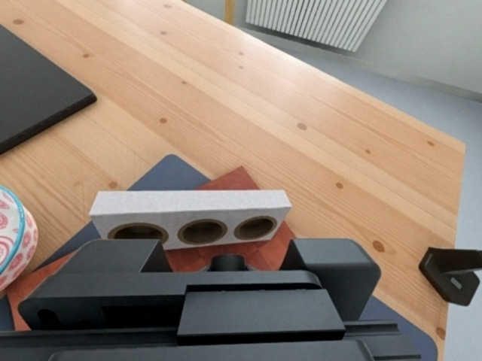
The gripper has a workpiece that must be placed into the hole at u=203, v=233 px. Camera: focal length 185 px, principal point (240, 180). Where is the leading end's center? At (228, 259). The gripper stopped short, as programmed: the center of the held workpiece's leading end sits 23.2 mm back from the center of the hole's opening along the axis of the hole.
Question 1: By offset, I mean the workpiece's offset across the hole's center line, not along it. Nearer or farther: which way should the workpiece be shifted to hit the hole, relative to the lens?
Nearer
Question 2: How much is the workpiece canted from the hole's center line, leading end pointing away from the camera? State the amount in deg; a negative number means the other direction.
-6
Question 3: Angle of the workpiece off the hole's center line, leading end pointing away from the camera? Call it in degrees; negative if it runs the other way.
-6
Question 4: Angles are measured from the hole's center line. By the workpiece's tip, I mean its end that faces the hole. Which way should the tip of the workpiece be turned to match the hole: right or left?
Left
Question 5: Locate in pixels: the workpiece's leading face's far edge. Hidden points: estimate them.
(228, 263)
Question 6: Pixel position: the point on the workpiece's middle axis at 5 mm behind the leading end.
(228, 265)
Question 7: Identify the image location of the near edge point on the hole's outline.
(200, 222)
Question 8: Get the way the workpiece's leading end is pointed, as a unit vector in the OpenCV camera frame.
[-0.03, -0.78, 0.63]
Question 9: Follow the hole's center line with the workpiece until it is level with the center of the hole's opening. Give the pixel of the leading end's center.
(224, 234)
